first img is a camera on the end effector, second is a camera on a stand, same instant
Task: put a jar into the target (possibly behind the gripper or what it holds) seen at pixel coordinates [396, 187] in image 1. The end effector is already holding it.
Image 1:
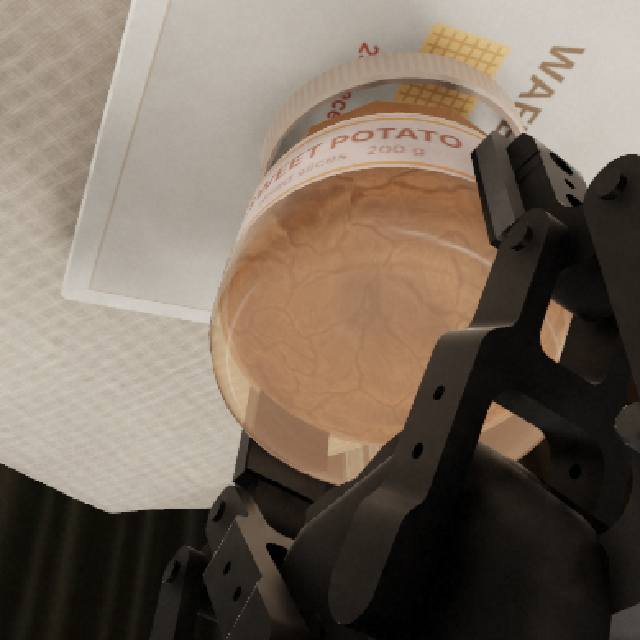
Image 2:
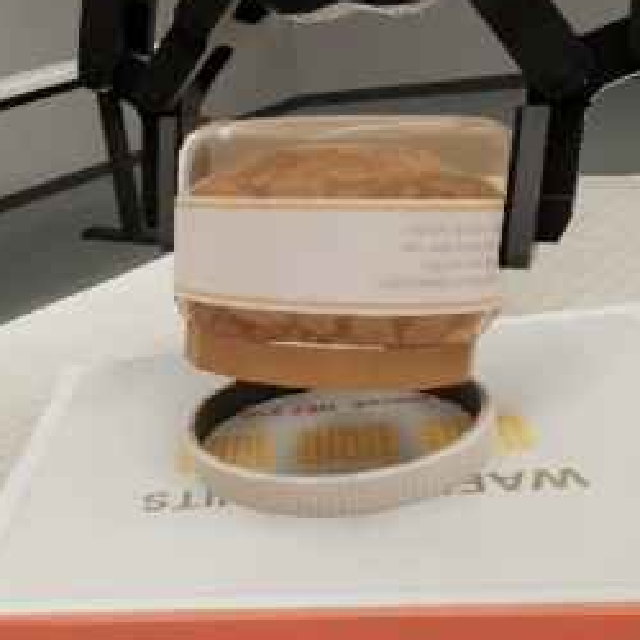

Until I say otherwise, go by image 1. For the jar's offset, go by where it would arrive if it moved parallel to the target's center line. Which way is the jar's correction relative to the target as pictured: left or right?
Right
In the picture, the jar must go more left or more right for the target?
More right
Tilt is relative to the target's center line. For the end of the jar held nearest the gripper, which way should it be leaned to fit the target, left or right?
right
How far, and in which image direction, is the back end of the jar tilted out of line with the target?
6° to the left
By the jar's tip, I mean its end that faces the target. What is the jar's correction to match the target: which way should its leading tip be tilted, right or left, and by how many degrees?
Left, 6 degrees
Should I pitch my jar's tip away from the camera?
No.
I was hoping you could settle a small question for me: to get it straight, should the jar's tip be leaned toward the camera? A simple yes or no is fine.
Yes
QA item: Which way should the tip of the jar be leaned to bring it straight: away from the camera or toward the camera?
The tip should be leaned 15° toward the camera.
